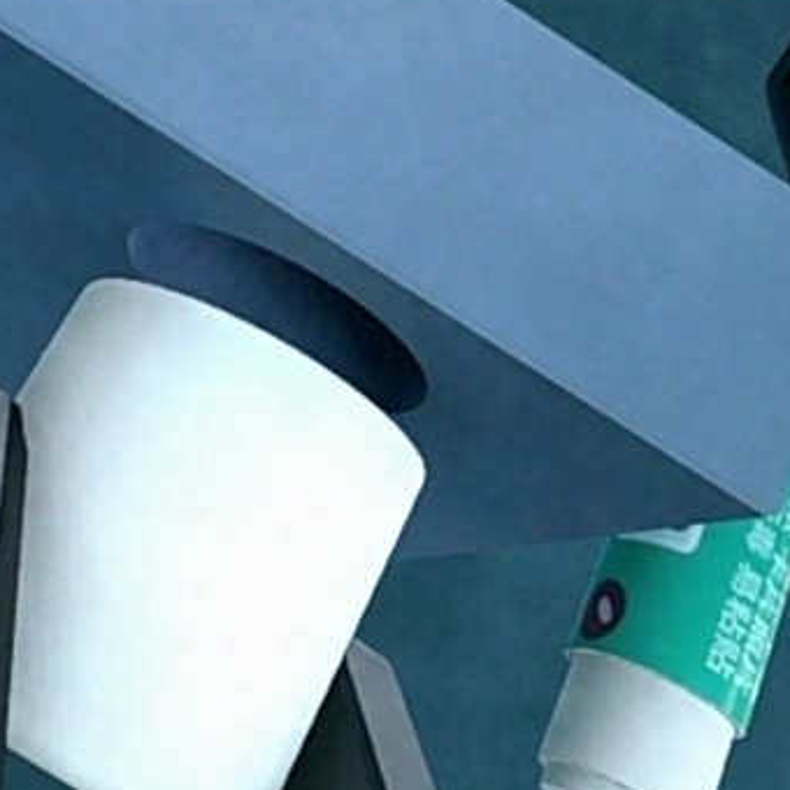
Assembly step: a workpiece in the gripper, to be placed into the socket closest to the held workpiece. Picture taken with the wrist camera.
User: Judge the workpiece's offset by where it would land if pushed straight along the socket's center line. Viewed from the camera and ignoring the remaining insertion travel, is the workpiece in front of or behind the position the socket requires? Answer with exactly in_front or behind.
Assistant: in_front

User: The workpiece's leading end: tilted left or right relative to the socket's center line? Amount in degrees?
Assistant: 0°

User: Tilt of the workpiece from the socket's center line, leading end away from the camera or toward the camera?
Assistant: Toward

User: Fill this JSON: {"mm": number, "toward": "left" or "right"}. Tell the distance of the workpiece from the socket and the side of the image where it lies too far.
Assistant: {"mm": 1, "toward": "right"}

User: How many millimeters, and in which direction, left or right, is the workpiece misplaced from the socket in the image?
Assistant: 1 mm, right
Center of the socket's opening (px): (272, 321)
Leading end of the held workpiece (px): (248, 386)
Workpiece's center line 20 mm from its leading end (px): (90, 678)
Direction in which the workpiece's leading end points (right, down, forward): [0.47, -0.78, 0.41]
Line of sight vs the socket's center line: 71°
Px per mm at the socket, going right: 13.0

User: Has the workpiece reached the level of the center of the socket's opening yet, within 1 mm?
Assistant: No
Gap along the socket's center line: 0.009 m
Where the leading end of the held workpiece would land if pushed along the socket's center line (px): (310, 271)
